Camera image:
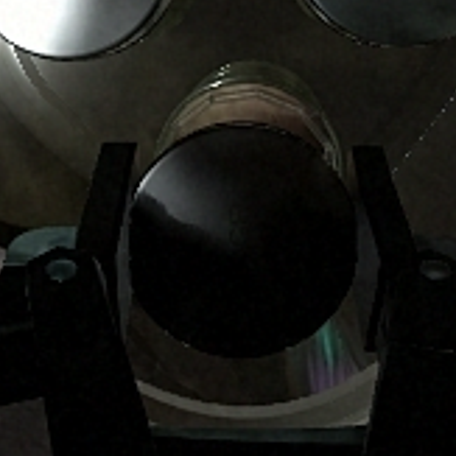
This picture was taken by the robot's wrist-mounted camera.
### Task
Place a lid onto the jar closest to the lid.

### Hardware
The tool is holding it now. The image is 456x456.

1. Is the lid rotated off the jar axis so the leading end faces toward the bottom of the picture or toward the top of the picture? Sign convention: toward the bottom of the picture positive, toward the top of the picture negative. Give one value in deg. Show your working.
Leading end at (241, 233)
10 mm back along its center line: (240, 241)
If it were straight, that would be at (239, 247)
The difference has a component of 6.2 px toward the top of the picture
At about 5.16 px/mm, that's 6.2 / 5.16 = 1.2 mm
Its back end leans asin(1.2 / 10) = 7° that way, so its leading end points toward the bottom of the picture
=> 7

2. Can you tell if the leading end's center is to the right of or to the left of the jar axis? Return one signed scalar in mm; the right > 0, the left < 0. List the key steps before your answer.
Leading end at (241, 233), jar at (246, 184)
Gap along the axis ≈ 4.4 mm
Pushed straight on, it lands at (241, 228)
Its miss has a component of 4.2 px to the left
Scale that way ≈ 4.97 px/mm
Offset = 4.2 / 4.97 = 0.8 mm
=> -0.8

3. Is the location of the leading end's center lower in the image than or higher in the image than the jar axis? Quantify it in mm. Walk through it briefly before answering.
Leading end at (241, 233), jar at (246, 184)
Gap along the axis ≈ 4.4 mm
Pushed straight on, it lands at (241, 228)
Its miss has a component of 43.5 px toward the bottom of the picture
Scale that way ≈ 4.83 px/mm
Offset = 43.5 / 4.83 = 9.0 mm
=> lower, 9.0 mm

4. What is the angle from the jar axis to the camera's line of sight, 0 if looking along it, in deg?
12°

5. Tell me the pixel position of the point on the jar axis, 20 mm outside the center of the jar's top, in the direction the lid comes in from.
(243, 207)

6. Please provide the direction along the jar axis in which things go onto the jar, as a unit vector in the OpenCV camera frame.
[0.03, -0.08, 1.00]

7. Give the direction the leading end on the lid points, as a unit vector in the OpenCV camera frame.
[0.01, 0.04, 1.00]

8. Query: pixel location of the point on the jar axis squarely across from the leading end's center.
(245, 189)

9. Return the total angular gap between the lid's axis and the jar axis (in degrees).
7°
